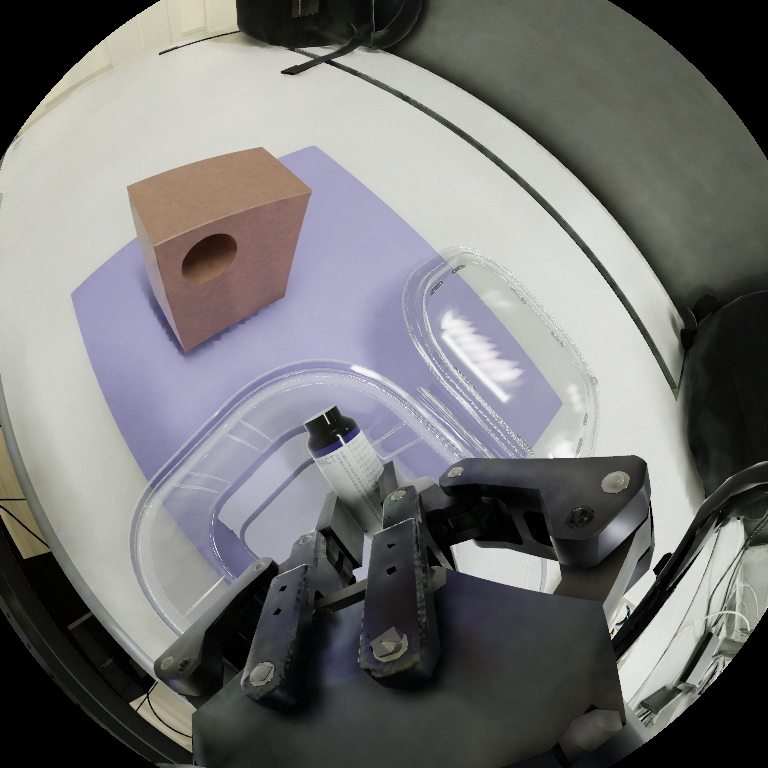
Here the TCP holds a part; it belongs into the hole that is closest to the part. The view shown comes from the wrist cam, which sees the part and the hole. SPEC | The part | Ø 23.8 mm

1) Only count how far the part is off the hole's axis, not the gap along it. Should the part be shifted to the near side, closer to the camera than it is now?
Yes
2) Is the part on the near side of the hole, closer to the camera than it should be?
No
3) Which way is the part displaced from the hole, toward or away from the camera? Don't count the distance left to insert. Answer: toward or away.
away
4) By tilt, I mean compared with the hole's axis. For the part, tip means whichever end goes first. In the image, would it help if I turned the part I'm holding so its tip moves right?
No
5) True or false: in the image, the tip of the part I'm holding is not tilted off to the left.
True
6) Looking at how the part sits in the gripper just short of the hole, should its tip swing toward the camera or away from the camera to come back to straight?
Its tip should swing 10° away from the camera.
